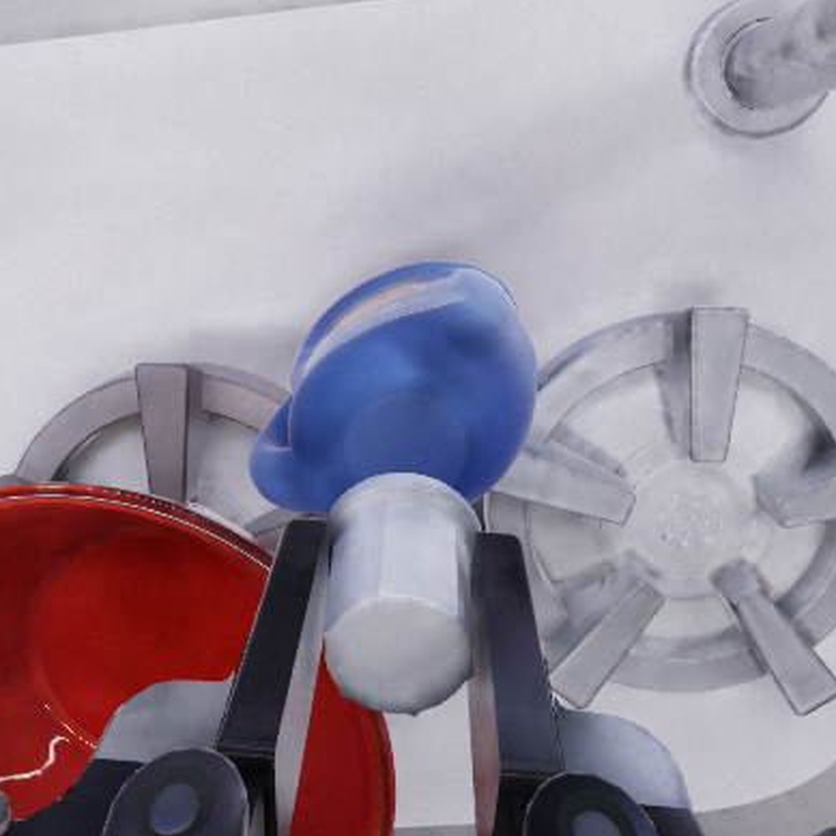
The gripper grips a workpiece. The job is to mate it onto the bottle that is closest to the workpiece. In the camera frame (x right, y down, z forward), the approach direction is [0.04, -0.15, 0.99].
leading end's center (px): (402, 542)
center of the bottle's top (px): (403, 450)
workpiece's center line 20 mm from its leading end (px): (399, 635)
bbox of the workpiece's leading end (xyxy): [322, 470, 482, 608]
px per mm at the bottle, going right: 5.3
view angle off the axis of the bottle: 21°
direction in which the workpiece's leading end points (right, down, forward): [0.03, -0.28, 0.96]
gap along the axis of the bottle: 18 mm
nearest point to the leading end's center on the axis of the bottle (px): (400, 491)
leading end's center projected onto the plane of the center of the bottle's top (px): (405, 495)

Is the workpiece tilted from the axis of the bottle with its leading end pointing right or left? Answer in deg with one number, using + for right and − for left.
-1

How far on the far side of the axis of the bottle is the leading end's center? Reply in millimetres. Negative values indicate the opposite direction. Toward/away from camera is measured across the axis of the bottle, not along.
9

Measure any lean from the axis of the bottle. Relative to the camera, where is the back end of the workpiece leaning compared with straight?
Away from the camera

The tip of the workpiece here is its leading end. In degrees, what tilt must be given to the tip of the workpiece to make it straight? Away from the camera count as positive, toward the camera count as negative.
+8°
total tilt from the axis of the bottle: 8°
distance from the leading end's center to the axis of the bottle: 9 mm
